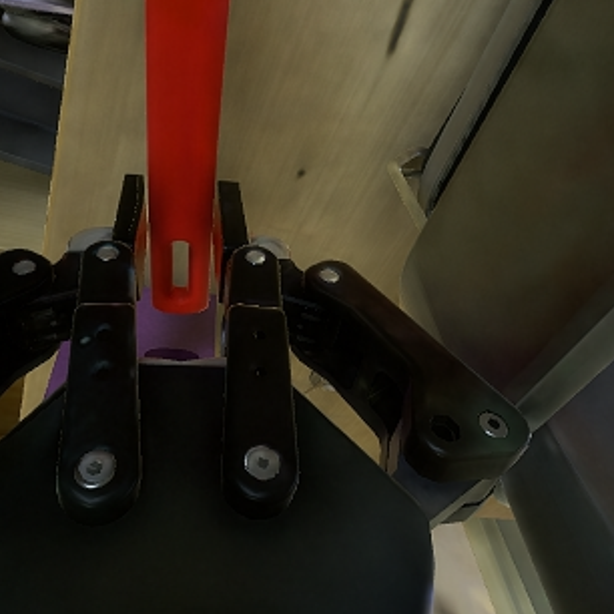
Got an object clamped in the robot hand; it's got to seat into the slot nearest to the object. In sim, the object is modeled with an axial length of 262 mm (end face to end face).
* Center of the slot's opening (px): (171, 358)
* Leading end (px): (179, 308)
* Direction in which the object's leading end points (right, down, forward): [-0.10, 0.77, 0.63]
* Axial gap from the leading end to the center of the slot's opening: 32.3 mm
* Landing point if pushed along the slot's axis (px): (173, 359)

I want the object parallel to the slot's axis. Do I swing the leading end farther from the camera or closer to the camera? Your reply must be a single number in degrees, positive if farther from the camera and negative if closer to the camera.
0

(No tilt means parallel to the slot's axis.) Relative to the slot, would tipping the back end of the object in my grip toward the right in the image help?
Yes

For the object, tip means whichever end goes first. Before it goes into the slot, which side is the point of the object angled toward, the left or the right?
It's angled toward the right.
